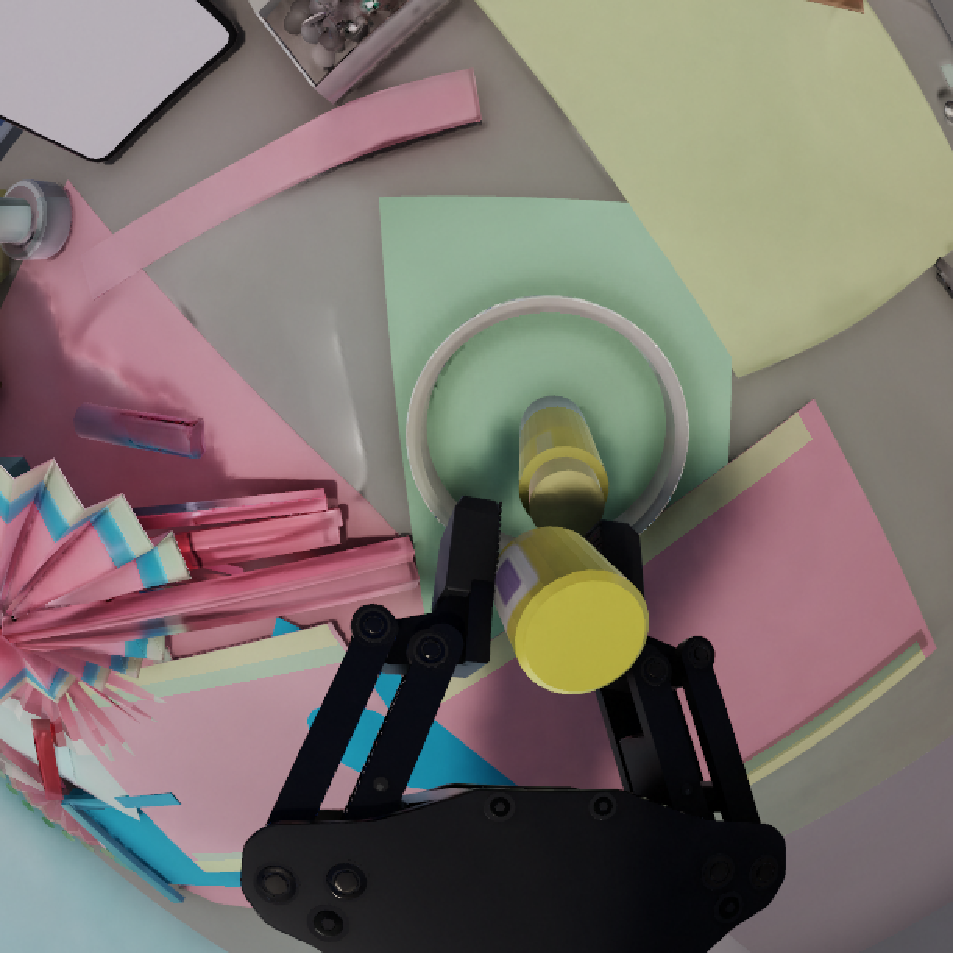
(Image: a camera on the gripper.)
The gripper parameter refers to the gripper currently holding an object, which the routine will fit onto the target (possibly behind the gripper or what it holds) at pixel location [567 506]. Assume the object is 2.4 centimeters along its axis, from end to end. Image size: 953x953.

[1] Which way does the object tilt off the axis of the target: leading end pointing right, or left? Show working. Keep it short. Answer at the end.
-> Leading end at [546, 580]
20 mm back along its center line: [578, 627]
If it were straight, that would be at [550, 645]
The difference has a component of 29.8 px right
At about 6.61 px/mm, that's 29.8 / 6.61 = 4.5 mm
Its tail end leans asin(4.5 / 20) = 13° that way, so its leading end points left
Answer: left
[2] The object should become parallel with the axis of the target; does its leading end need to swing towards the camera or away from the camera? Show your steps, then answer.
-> Leading end at [546, 580]
20 mm back along its center line: [578, 627]
If it were straight, that would be at [550, 645]
The difference has a component of 12.3 px towards the camera
At about 5.23 px/mm, that's 12.3 / 5.23 = 2.4 mm
Its tail end leans asin(2.4 / 20) = 7° that way, so its leading end points away from the camera
Answer: towards
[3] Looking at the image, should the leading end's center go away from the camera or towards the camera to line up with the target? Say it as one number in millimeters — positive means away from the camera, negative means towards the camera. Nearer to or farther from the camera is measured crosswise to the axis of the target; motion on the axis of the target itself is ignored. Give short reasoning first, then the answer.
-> Leading end at [546, 580], target at [567, 506]
Gap along the axis ≈ 22.2 mm
Pushed straight on, it lands at [542, 529]
Its miss has a component of 19.9 px away from the camera
Scale that way ≈ 4.22 px/mm
Offset = 19.9 / 4.22 = 4.7 mm
Answer: -4.7
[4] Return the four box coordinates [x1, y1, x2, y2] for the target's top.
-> [528, 470, 604, 540]
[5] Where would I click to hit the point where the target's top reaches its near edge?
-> [562, 470]
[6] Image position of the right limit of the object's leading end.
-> [600, 568]
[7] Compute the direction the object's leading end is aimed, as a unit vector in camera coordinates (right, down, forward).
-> [-0.20, -0.10, 0.97]
